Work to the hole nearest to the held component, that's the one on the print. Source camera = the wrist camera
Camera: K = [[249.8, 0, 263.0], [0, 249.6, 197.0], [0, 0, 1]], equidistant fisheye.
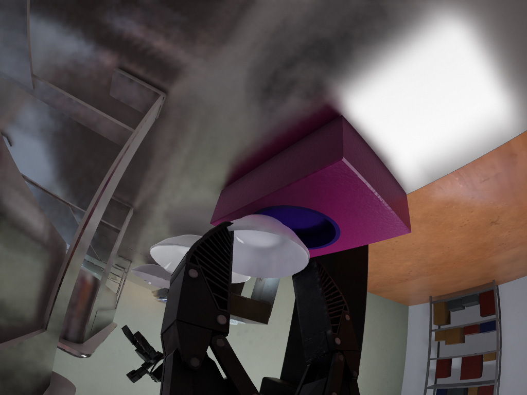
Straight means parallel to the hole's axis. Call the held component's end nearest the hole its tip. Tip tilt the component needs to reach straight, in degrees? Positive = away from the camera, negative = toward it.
-6.8°
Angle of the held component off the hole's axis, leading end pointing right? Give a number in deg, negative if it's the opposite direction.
-4.9
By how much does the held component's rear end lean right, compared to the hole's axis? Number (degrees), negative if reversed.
4.9
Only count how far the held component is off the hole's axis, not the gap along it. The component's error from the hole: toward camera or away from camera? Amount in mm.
Toward camera, 6.8 mm.
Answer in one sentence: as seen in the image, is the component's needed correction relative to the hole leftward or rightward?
Its needed correction is rightward.
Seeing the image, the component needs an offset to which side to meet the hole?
The right
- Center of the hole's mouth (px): (294, 230)
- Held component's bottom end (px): (260, 229)
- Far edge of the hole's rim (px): (289, 246)
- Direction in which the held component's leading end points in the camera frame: [0.11, -0.75, 0.65]
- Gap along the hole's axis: 7.2 mm
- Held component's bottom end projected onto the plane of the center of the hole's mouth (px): (262, 220)
